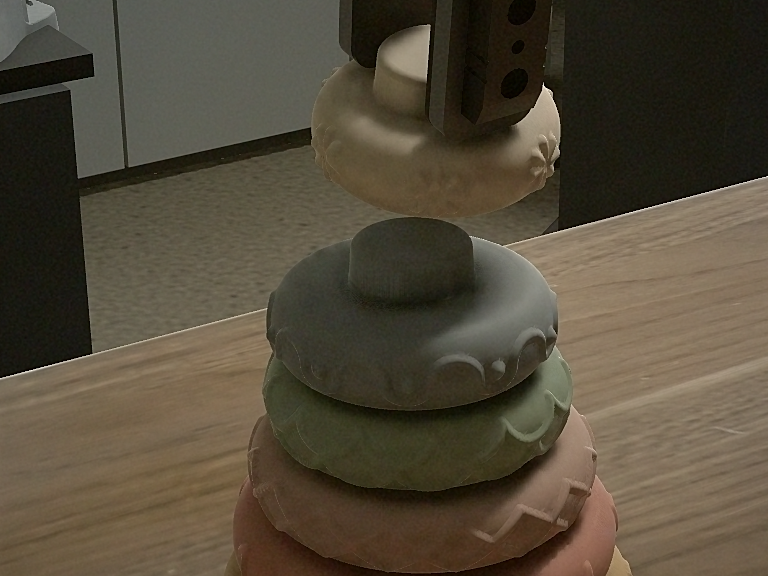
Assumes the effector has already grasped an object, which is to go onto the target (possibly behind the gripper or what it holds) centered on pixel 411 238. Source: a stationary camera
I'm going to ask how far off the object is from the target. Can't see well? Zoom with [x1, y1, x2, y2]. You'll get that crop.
[270, 40, 600, 370]
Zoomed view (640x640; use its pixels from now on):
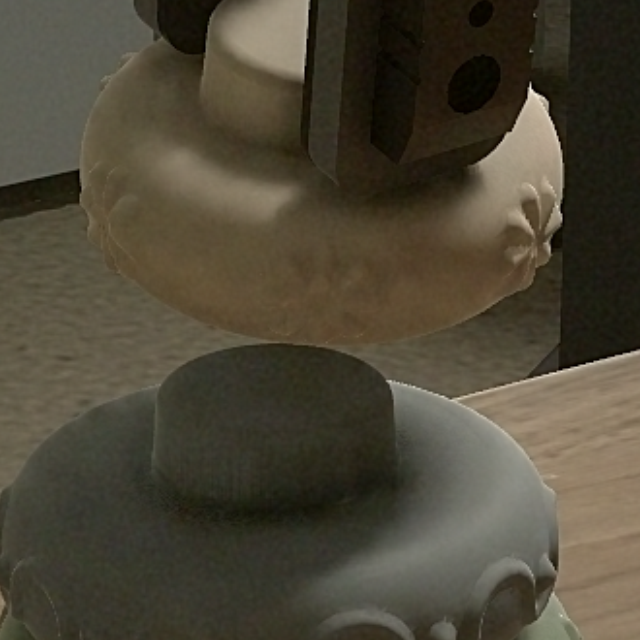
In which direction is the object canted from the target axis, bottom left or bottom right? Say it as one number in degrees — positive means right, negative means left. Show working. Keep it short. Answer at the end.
Bottom at (317,237)
10 mm back along its center line: (322,158)
If it were straight, that would be at (317,151)
The difference has a component of 4.4 px right
At about 9.28 px/mm, that's 4.4 / 9.28 = 0.5 mm
Its top leans asin(0.5 / 10) = 3° that way, so its bottom points left
Answer: -3
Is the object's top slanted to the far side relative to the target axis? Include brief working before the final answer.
If it were straight, the object would be seen about 68° from end-on
It's seen about 58° from end-on
Its top leans 68 - 58 = 10° to the near side, so its bottom points to the far side
Answer: No
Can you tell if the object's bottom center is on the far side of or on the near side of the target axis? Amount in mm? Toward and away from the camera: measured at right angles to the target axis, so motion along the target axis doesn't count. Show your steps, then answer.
Bottom at (317,237), target at (275,384)
Gap along the axis ≈ 12.1 mm
Pushed straight on, it lands at (317,339)
Its miss has a component of 45.2 px to the far side
Scale that way ≈ 3.67 px/mm
Offset = 45.2 / 3.67 = 12.3 mm
Answer: Far side, 12.3 mm
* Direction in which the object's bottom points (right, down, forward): [-0.03, 0.81, 0.59]
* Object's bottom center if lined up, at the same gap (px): (274,280)
